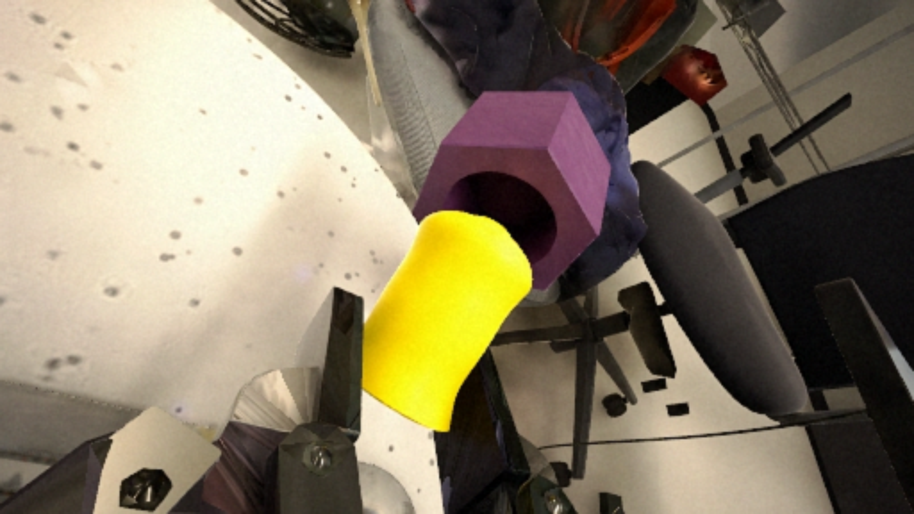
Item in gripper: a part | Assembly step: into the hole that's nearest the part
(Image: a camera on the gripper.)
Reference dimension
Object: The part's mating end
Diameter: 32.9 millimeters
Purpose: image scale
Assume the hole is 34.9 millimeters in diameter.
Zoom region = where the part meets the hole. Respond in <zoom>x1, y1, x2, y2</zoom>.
<zoom>270, 40, 700, 470</zoom>
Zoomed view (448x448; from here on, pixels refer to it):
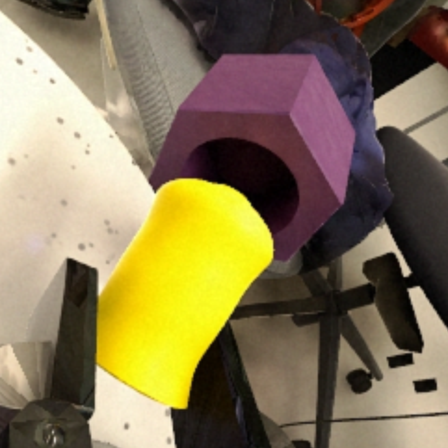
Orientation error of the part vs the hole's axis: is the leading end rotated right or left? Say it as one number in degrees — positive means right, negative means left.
7
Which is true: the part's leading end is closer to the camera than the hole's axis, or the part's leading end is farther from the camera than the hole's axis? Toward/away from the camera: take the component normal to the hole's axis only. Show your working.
Leading end at (234, 193), hole at (237, 192)
Gap along the axis ≈ 10.9 mm
Pushed straight in, it lands at (245, 170)
Its miss has a component of 23.5 px closer to the camera
Scale that way ≈ 2.86 px/mm
Offset = 23.5 / 2.86 = 8.2 mm
=> closer
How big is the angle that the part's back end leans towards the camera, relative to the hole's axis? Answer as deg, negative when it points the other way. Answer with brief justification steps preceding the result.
If it were straight, the part would be seen about 40° from end-on
It's seen about 73° from end-on
Its back end leans 73 - 40 = 33° farther from the camera, so its leading end points closer to the camera
=> -33
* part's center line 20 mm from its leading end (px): (192, 259)
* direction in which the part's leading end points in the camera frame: [0.53, -0.82, 0.19]
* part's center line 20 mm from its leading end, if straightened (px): (209, 246)
